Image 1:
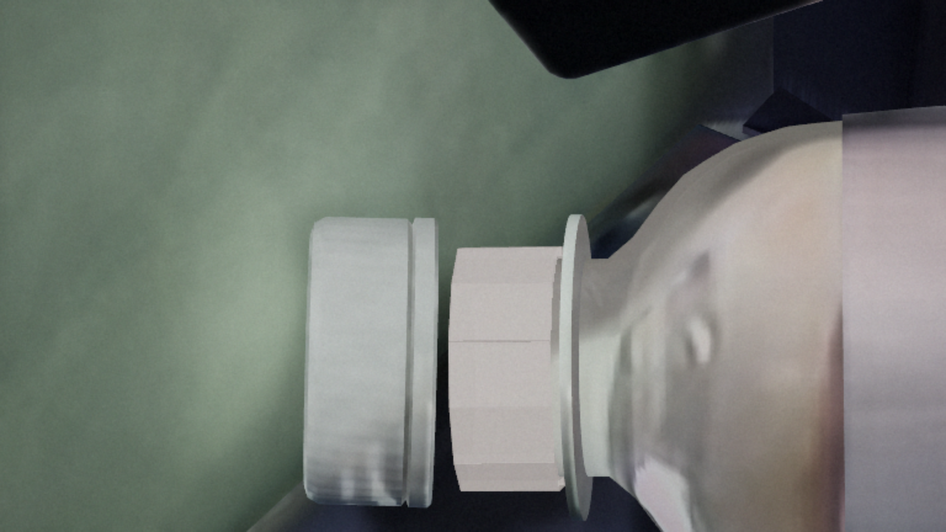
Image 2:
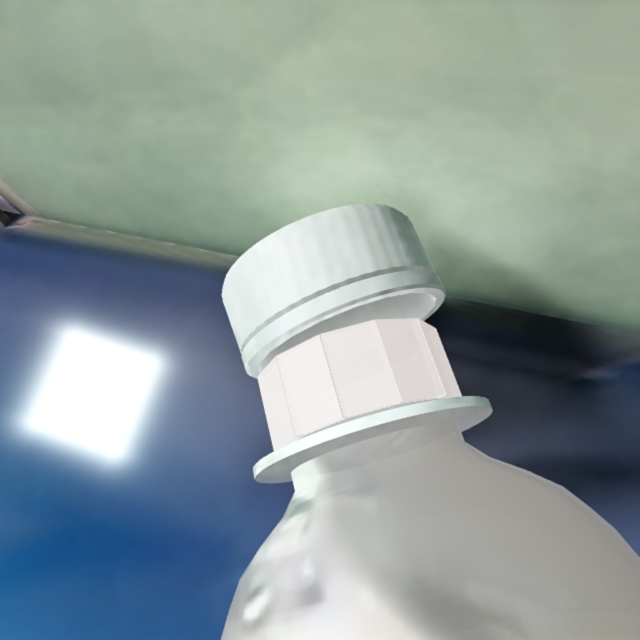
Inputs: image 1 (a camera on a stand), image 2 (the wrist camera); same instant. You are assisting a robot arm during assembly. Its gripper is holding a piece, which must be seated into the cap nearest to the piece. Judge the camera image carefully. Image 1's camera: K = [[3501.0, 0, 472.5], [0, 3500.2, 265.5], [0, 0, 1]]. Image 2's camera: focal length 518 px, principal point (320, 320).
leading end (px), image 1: (462, 368)
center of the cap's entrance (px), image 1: (434, 362)
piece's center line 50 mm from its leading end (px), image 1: (838, 365)
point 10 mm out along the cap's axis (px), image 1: (508, 363)
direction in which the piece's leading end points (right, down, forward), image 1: [-0.99, 0.01, 0.11]
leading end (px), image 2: (347, 360)
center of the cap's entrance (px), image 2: (348, 338)
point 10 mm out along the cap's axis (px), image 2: (369, 388)
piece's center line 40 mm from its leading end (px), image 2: (420, 602)
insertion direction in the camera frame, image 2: [-0.36, -0.89, 0.29]
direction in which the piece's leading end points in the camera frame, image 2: [-0.26, -0.89, 0.39]
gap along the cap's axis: 3.8 mm
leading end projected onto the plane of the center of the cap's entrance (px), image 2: (339, 341)
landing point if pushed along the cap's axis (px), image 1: (434, 367)
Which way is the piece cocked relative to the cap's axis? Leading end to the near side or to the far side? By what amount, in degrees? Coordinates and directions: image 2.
far side, 6°
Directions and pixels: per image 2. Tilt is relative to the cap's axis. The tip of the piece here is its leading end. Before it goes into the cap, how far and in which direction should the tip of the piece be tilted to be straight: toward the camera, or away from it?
6° toward the camera
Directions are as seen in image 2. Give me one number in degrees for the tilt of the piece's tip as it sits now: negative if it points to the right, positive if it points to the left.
-5°
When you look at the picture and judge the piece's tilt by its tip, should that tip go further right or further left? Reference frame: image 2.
The tip should go further left.
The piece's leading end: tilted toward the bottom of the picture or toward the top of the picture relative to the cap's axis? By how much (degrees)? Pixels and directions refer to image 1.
down, 2°
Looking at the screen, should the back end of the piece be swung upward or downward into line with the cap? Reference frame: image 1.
downward
